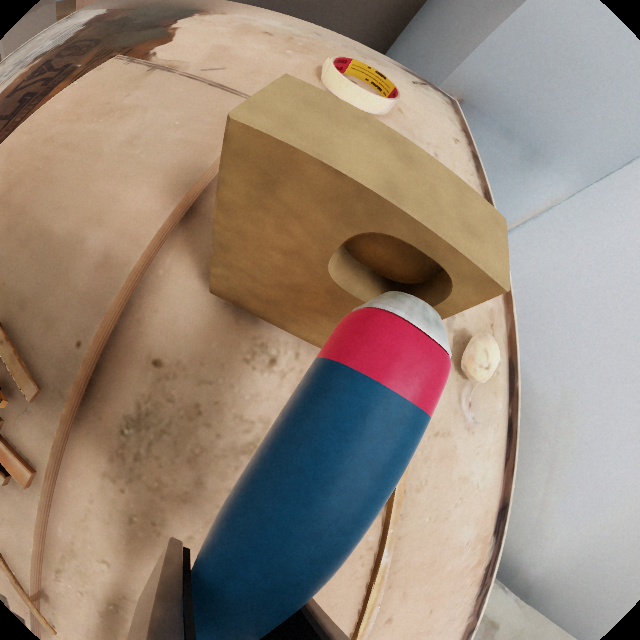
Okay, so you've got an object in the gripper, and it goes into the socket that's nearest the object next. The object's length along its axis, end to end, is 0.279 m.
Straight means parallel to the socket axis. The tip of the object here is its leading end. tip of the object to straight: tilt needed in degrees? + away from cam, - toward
+6°
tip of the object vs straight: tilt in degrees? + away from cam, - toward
-6°
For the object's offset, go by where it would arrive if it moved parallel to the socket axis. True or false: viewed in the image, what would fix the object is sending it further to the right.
False
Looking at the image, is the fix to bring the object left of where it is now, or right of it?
The fix is to bring it left.
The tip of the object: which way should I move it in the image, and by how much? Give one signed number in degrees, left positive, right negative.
11°
